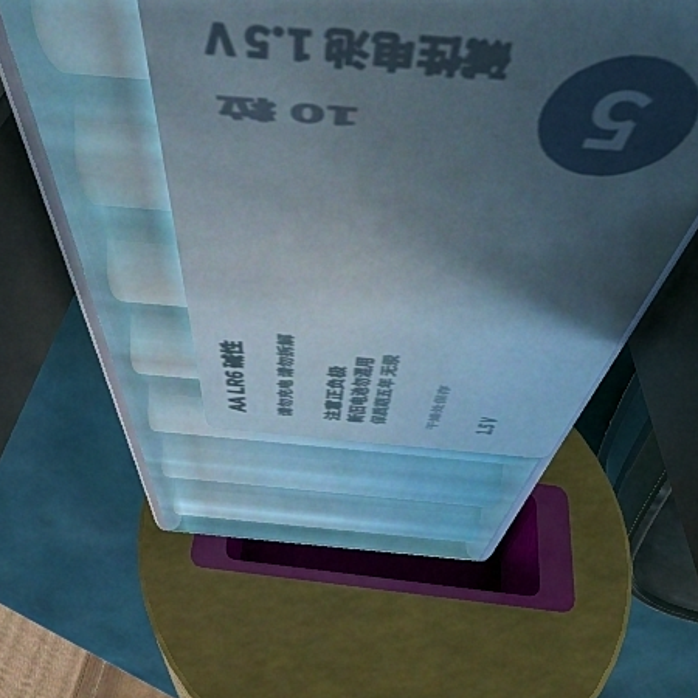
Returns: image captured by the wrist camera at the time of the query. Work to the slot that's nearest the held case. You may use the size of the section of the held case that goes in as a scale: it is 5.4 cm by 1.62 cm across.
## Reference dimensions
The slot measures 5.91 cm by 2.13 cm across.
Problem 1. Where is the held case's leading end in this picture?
[325, 504]
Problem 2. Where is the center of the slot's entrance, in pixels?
[384, 525]
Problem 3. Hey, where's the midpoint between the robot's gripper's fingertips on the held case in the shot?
[359, 186]
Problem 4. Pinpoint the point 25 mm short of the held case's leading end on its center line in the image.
[332, 437]
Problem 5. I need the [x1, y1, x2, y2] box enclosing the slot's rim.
[223, 458, 540, 597]
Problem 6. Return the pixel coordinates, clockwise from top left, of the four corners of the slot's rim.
[241, 458], [535, 493], [540, 597], [223, 558]
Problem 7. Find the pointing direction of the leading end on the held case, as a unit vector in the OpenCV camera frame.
[-0.01, 0.51, 0.86]
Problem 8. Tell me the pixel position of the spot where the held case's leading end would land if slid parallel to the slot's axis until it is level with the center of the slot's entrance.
[319, 555]
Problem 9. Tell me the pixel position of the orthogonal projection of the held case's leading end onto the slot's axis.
[398, 471]
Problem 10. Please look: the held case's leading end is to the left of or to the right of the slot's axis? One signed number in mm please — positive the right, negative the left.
-11
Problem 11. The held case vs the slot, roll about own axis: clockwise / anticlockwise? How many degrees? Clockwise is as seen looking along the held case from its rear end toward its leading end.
1° anticlockwise
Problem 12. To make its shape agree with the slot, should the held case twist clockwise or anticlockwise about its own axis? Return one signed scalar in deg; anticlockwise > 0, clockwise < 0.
-1
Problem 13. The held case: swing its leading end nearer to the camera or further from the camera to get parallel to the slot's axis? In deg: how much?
3° nearer
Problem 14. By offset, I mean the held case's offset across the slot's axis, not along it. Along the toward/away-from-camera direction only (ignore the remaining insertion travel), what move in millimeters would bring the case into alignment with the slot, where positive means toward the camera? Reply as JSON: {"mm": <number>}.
{"mm": -9}
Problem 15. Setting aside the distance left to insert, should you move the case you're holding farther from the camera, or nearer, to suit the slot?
Farther
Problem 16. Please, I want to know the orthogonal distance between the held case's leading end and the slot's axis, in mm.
14
